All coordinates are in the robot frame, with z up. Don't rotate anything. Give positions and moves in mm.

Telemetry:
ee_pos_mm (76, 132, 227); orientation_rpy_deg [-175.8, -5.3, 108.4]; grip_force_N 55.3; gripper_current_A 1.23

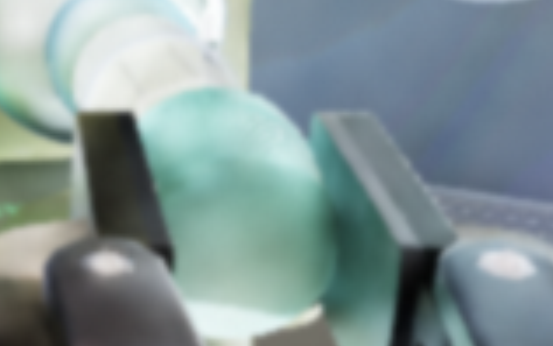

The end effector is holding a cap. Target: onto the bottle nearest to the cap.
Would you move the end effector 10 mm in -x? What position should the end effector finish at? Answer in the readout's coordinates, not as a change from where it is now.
(66, 132, 227)
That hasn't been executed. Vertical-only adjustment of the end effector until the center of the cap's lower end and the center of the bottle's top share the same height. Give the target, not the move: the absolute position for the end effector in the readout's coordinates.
(76, 132, 216)
